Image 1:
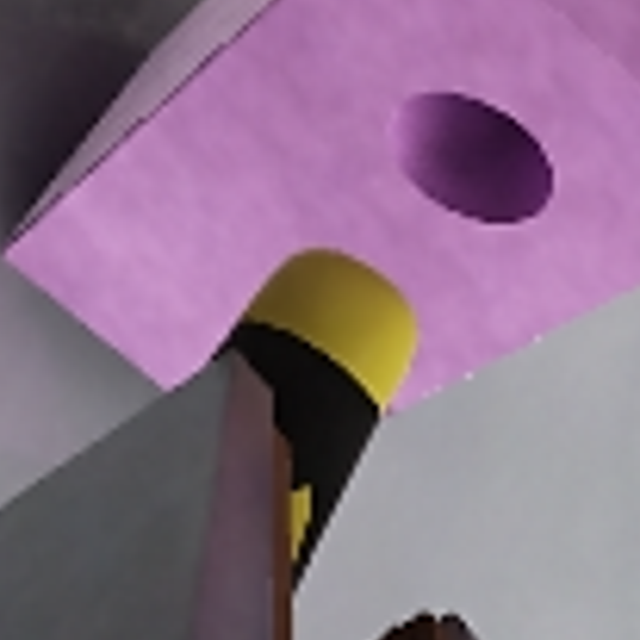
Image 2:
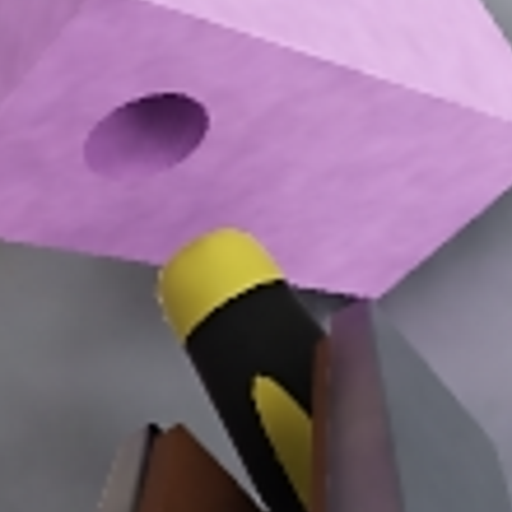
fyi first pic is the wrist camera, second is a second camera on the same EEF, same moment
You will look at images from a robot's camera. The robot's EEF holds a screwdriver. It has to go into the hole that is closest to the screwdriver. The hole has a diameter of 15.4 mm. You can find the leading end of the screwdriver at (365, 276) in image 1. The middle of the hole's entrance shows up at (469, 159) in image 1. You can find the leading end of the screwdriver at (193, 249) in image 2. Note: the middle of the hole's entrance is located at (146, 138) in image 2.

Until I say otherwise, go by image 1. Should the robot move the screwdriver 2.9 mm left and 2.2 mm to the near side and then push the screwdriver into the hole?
No. That move goes the wrong way. Swing the screwdriver's back end 3 degrees right and 14 degrees to the near side, pivoting on its leading end. Shift the screwdriver 2.9 mm right and 2.2 mm to the near side. Then push it straight in.
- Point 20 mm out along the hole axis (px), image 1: (375, 336)
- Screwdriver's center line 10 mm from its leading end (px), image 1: (301, 380)
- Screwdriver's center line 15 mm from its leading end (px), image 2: (264, 359)
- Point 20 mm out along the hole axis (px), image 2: (203, 277)
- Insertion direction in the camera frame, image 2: [-0.31, -0.77, 0.56]
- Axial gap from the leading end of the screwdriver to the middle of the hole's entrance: 14.2 mm
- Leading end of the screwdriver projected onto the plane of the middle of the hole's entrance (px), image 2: (155, 154)
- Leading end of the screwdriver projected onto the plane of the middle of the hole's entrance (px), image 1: (432, 156)
